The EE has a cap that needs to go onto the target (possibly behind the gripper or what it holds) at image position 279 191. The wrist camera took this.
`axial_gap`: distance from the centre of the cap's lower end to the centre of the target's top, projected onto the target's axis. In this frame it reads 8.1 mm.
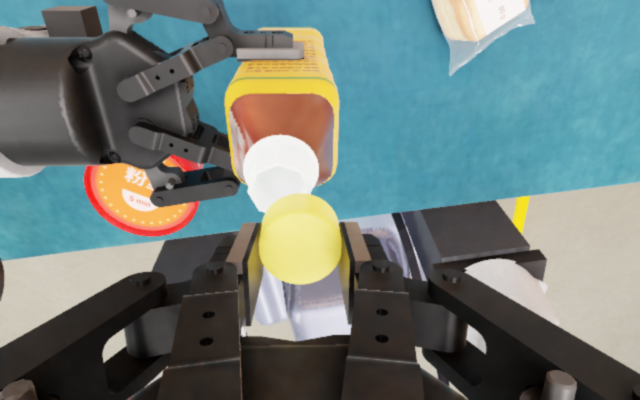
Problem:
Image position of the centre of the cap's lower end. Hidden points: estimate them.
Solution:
[300, 229]
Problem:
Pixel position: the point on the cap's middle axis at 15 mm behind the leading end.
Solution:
[300, 247]
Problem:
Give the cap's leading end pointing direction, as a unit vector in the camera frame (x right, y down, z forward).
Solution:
[-0.05, -0.37, 0.93]
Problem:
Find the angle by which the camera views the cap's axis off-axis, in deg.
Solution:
26°
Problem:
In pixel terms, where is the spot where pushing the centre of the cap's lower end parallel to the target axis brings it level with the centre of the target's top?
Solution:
[300, 217]
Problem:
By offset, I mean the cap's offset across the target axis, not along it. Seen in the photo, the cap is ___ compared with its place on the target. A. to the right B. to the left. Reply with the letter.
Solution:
A
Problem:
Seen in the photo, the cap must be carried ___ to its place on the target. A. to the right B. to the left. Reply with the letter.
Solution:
B
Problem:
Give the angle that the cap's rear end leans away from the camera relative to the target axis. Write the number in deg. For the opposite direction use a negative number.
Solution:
-10
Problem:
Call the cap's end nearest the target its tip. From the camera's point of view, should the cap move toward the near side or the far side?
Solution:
Toward the near side.
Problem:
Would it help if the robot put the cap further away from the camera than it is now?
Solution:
No
